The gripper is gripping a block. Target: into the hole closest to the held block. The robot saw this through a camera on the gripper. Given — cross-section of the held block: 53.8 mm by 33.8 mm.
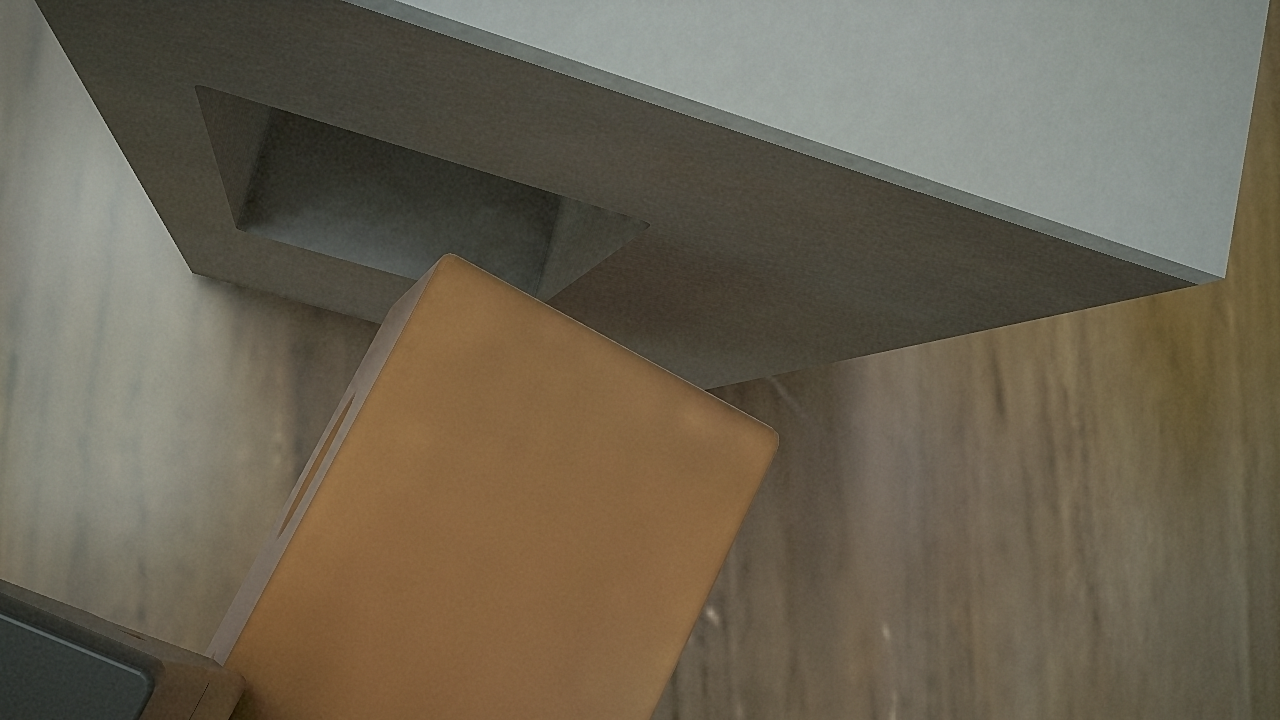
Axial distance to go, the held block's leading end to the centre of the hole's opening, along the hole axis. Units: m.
0.009 m
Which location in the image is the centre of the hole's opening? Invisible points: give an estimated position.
(405, 227)
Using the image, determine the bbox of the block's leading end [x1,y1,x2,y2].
[393, 246, 788, 432]
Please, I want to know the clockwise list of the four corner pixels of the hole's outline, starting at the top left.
(193, 82), (653, 223), (531, 312), (236, 229)
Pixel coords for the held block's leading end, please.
(557, 355)
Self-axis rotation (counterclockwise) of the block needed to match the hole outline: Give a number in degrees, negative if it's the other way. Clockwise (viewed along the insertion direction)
2
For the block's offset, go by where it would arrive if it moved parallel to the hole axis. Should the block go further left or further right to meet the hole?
left
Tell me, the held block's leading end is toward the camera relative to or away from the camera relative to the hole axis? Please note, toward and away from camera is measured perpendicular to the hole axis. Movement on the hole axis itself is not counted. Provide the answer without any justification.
away
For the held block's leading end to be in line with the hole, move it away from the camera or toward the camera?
toward
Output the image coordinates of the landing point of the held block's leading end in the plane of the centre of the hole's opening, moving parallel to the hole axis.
(577, 277)
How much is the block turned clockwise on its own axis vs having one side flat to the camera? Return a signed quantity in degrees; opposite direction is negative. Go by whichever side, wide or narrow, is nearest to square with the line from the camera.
10
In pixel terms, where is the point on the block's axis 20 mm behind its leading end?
(471, 526)
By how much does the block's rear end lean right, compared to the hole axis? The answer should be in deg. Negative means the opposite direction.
-13
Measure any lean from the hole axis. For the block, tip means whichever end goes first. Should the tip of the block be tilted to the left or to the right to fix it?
The tip should be tilted to the left.
